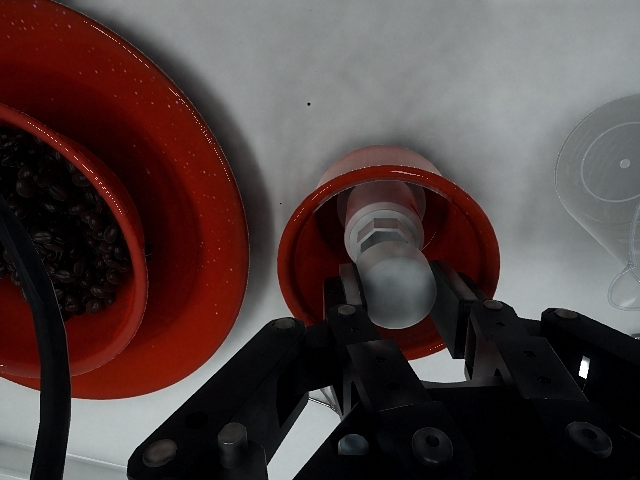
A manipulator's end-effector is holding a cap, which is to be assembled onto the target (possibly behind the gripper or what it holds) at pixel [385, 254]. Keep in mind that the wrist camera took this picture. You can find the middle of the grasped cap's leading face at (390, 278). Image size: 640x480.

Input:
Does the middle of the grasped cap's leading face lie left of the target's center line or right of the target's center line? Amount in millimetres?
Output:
1.0 mm right
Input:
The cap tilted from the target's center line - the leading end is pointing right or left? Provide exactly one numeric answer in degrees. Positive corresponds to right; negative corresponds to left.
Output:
-8
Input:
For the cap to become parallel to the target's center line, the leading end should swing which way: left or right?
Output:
right
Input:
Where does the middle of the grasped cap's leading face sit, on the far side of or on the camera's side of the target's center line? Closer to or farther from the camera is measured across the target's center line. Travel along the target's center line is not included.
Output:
far side
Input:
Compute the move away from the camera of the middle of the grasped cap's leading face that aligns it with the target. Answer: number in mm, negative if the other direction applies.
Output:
-2.4
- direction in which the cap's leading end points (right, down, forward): [-0.03, -0.35, 0.94]
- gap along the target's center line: 16.9 mm
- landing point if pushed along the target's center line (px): (388, 259)
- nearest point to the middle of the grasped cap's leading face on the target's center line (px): (387, 272)
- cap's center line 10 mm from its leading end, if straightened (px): (391, 290)
